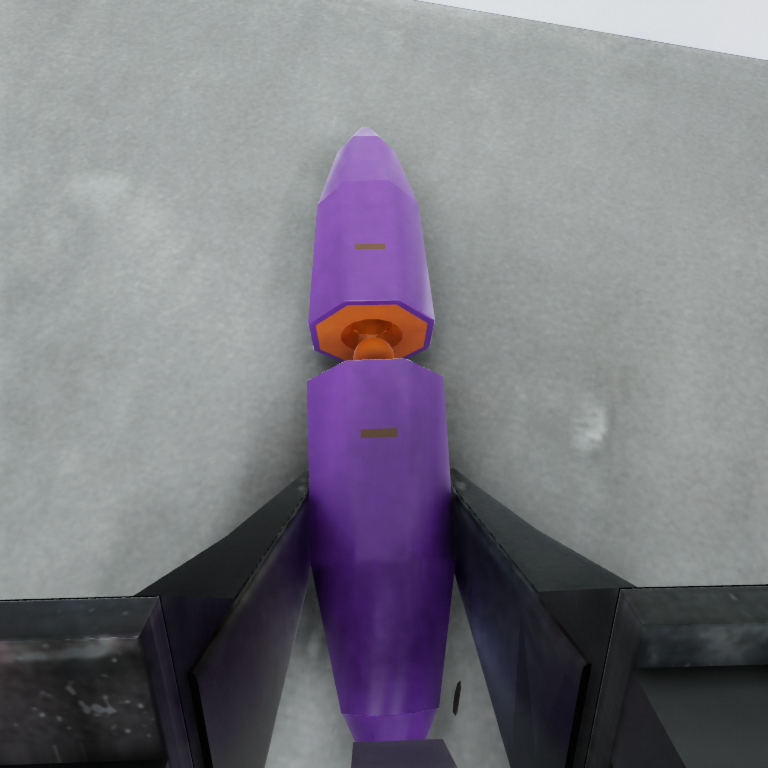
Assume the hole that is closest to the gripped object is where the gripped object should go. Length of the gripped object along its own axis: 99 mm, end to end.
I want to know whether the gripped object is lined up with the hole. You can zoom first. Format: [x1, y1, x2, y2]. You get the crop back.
[300, 260, 510, 470]
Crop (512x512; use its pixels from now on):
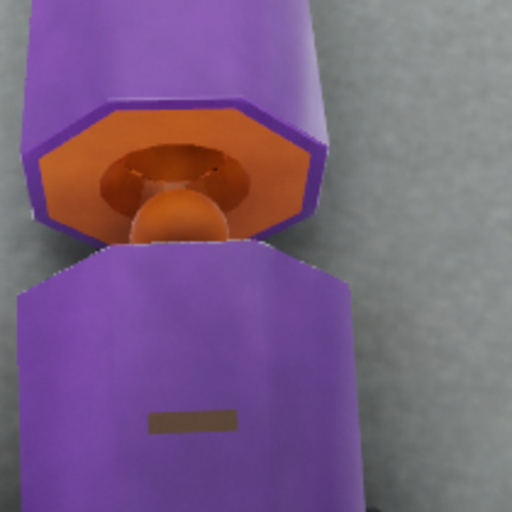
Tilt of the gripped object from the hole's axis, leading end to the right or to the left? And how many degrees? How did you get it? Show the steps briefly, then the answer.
Leading end at (178,195)
30 mm back along its center line: (189,449)
If it were straight, that would be at (186,449)
The difference has a component of 3.3 px to the right
At about 9.81 px/mm, that's 3.3 / 9.81 = 0.3 mm
Its tail end leans asin(0.3 / 30) = 1° that way, so its leading end points to the left
Answer: Left, 1 degree
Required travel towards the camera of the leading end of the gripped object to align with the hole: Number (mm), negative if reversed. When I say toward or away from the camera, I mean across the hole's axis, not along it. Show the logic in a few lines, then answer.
Leading end at (178,195), hole at (175,185)
Gap along the axis ≈ 2.5 mm
Pushed straight in, it lands at (177,177)
Its miss has a component of 8.6 px nearer to the camera
Scale that way ≈ 4.62 px/mm
Offset = 8.6 / 4.62 = 1.9 mm
Answer: -1.9
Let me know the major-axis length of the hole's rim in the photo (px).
144 px
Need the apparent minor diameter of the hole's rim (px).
75 px
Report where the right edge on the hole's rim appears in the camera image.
(248,183)
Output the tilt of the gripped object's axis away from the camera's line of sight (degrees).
60 degrees
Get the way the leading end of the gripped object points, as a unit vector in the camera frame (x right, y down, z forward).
[-0.05, -0.90, 0.43]
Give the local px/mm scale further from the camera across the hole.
4.6
